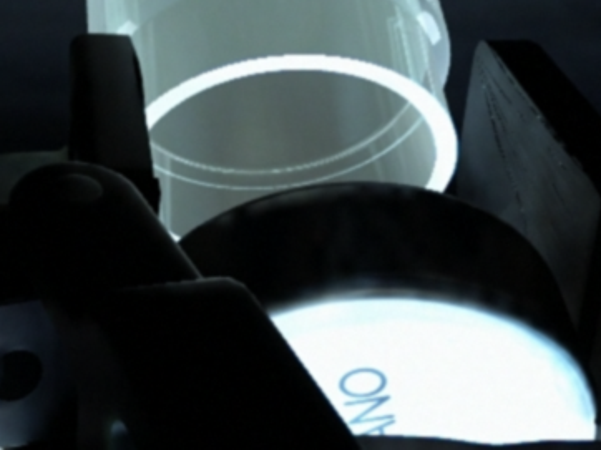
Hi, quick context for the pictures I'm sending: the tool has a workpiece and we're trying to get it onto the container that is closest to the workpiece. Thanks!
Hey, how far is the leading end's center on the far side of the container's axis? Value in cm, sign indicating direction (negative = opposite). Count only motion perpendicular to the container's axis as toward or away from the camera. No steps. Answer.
0.00
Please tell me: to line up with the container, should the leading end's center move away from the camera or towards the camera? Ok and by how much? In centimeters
0.00 cm
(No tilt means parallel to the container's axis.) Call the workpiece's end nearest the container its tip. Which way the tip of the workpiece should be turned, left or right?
It should be turned to the right.
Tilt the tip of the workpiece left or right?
Right
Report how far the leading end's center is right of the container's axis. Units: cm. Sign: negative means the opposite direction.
0.29
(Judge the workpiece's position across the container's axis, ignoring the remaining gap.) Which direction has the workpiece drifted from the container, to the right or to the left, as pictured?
It has drifted to the right.
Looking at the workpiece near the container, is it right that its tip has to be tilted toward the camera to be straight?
Yes
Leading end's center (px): (336, 338)
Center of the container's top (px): (282, 170)
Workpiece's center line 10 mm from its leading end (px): (353, 420)
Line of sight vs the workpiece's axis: 50°
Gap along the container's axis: 2.19 cm
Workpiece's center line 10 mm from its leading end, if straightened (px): (351, 429)
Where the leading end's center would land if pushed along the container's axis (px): (308, 167)
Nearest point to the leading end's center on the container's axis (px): (308, 341)
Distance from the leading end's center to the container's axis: 0.29 cm
